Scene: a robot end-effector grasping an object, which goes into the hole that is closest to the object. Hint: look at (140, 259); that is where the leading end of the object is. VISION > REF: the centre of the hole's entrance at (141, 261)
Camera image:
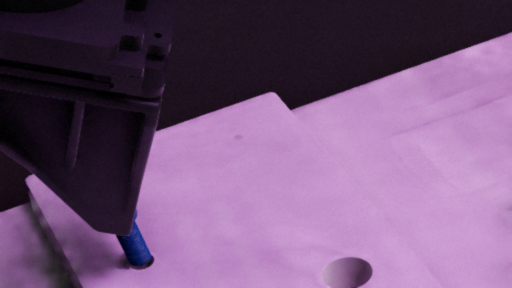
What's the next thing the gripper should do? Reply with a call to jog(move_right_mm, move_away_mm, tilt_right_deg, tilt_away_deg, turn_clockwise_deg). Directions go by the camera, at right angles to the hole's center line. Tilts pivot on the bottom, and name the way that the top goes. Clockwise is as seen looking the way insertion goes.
jog(0.2, -0.2, 10, 3, 0)
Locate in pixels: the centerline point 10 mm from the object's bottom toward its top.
(130, 239)
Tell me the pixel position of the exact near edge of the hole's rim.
(143, 268)
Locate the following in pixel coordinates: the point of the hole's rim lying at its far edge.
(139, 253)
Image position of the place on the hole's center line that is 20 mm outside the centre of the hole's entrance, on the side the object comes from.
(130, 216)
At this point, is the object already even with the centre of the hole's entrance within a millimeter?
Yes
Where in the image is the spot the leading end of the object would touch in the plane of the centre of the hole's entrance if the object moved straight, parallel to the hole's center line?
(140, 261)
